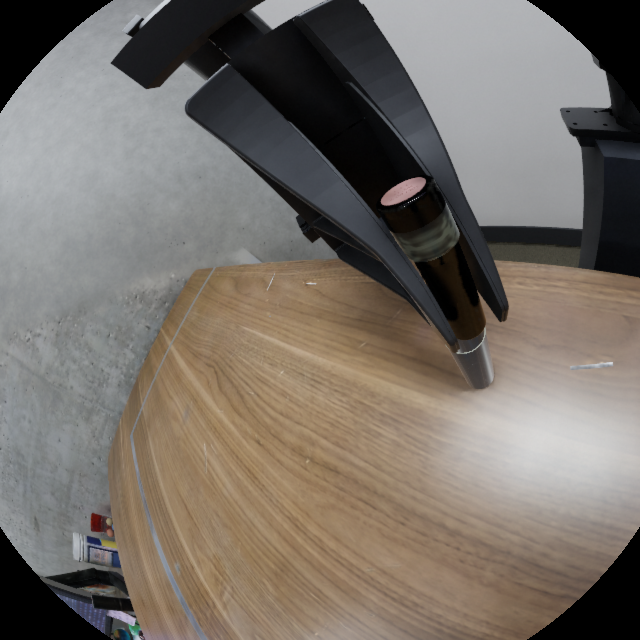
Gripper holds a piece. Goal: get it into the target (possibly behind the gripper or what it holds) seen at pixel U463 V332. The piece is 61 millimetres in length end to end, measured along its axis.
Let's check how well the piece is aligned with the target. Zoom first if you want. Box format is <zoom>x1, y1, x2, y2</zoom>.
<zoom>370, 180, 560, 370</zoom>
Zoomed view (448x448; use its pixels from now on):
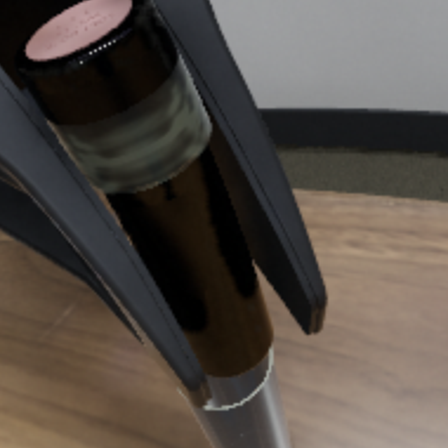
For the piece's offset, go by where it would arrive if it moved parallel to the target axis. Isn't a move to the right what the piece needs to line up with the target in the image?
No
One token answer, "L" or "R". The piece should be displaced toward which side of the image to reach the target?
L
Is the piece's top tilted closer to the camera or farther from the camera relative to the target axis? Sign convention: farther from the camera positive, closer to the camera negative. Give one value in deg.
10
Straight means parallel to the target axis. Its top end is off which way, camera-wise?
Away from the camera.
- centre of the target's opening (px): (221, 359)
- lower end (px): (230, 340)
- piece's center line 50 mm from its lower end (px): (118, 95)
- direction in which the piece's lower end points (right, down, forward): [0.61, 0.61, 0.51]
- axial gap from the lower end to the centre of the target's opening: 0.4 cm
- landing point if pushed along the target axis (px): (234, 350)
